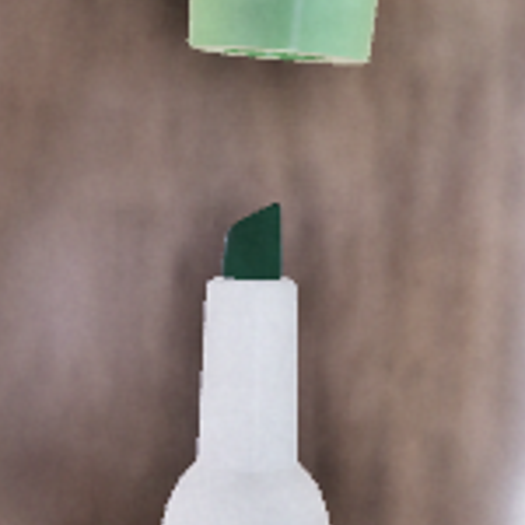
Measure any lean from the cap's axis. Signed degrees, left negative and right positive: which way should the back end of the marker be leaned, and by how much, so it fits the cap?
-4°
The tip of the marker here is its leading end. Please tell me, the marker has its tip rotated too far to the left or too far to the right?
Too far to the left.
